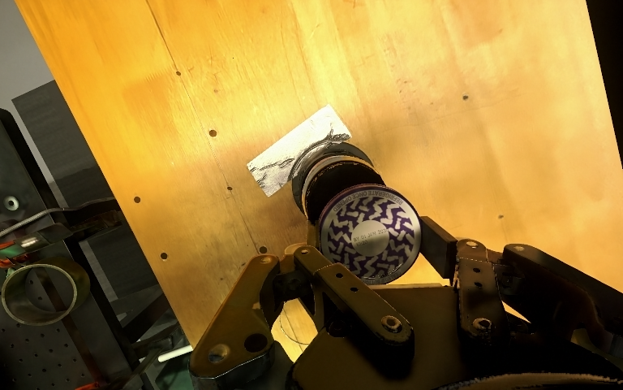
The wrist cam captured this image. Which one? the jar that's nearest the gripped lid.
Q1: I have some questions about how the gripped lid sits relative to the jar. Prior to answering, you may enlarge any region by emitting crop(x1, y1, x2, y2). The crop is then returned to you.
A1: crop(250, 120, 460, 330)
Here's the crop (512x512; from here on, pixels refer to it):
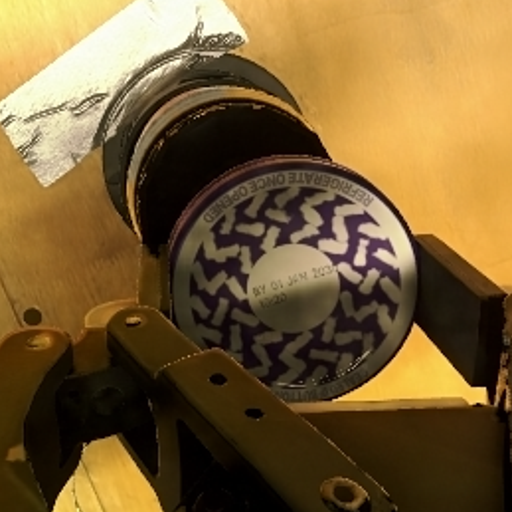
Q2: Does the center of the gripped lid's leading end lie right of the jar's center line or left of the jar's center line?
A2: Right
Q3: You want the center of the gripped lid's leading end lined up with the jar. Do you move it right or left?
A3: Left
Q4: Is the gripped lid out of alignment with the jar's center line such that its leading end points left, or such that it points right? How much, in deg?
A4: 0°
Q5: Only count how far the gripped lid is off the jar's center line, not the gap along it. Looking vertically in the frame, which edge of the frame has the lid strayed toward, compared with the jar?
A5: The bottom edge
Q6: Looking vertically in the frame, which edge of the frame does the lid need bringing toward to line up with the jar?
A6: The top edge
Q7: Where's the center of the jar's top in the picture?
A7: x=241, y=210
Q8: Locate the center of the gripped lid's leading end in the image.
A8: x=286, y=278
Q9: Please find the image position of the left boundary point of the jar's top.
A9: x=137, y=210
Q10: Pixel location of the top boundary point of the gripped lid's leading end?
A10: x=291, y=154
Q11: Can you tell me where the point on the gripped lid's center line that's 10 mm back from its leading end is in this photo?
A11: x=294, y=291
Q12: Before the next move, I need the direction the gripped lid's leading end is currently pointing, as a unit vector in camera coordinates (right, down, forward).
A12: [0.02, -0.17, 0.99]
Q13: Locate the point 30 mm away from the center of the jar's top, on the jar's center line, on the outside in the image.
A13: x=256, y=235
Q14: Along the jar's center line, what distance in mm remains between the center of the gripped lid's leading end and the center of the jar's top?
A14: Unclear when looking along the axis: roughly 8 to 26 mm. A side view would settle it.
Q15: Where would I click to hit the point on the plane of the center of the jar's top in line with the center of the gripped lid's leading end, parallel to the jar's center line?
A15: x=277, y=263
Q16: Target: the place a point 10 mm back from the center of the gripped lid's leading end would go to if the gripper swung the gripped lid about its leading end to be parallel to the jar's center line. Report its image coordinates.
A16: x=294, y=290
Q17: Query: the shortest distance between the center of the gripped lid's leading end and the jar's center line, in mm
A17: 19.1 mm
